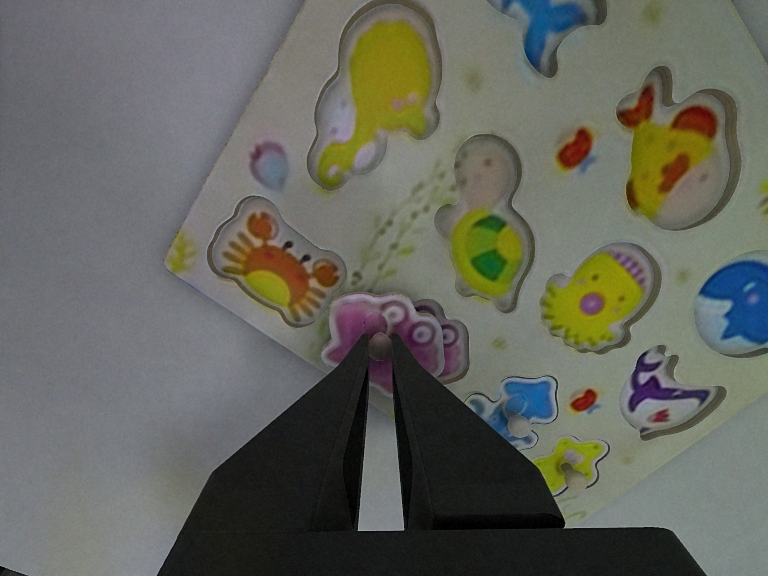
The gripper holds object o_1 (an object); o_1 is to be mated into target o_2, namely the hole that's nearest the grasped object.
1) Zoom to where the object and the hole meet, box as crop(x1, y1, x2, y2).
crop(250, 140, 560, 450)
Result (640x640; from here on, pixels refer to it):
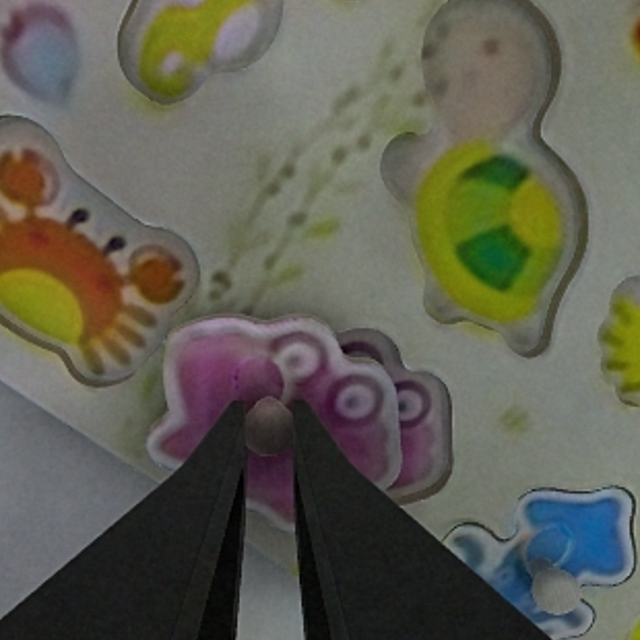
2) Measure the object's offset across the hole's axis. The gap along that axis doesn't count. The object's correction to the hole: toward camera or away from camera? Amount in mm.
Away from camera, 7.8 mm.
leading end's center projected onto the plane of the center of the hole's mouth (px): (276, 409)
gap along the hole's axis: 3.4 mm
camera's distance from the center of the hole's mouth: 13.2 cm
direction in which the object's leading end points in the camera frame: [-0.03, -0.29, 0.96]
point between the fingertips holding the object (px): (269, 420)
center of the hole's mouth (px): (338, 427)
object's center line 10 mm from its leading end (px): (278, 438)
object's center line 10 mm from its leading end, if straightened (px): (278, 438)
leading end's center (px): (277, 416)
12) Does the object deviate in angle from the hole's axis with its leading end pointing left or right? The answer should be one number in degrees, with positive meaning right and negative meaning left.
-0.3
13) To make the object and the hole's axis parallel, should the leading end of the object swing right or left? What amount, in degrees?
0.3° right
